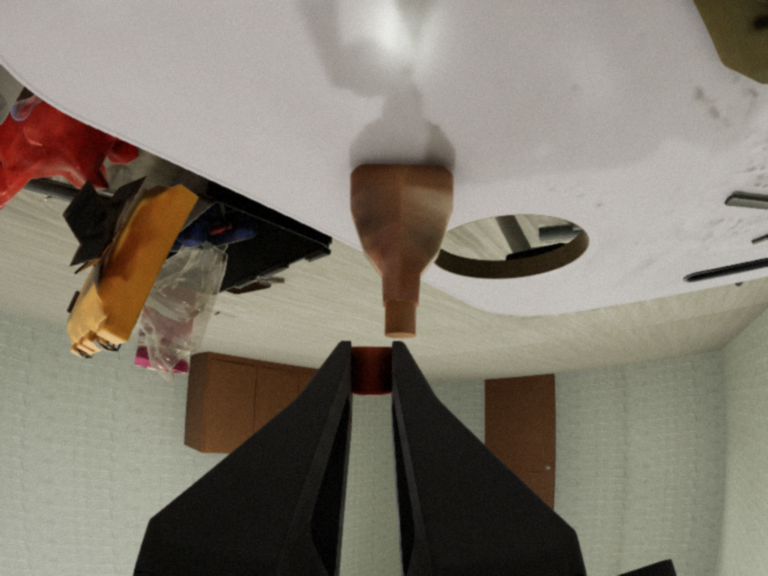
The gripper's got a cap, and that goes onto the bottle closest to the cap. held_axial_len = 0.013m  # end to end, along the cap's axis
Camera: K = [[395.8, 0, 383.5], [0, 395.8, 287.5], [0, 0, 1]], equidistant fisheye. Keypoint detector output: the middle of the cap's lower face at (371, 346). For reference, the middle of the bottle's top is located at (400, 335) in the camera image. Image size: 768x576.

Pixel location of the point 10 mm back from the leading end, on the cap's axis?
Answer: (371, 381)
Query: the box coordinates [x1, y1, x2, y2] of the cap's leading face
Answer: [349, 346, 394, 346]
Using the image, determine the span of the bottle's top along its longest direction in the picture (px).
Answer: 32
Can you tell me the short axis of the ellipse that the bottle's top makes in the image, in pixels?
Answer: 6
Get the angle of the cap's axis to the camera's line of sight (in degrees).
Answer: 89.2
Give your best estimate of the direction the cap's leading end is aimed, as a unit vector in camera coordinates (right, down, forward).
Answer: [0.00, -0.99, 0.16]
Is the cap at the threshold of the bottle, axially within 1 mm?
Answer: No
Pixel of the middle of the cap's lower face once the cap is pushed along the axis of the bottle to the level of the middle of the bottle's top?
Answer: (372, 333)
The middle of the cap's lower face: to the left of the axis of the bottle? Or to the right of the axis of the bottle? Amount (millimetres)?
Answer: 8.1 mm left
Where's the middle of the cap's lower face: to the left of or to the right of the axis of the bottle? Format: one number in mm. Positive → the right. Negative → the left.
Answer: -8.1
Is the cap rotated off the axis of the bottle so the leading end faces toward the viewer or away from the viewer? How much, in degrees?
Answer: 8.3 deg toward
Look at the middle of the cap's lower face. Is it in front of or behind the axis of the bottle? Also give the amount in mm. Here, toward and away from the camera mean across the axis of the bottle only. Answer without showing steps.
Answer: 2.4 mm in front
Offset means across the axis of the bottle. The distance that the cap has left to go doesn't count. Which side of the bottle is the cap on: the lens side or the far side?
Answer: the lens side
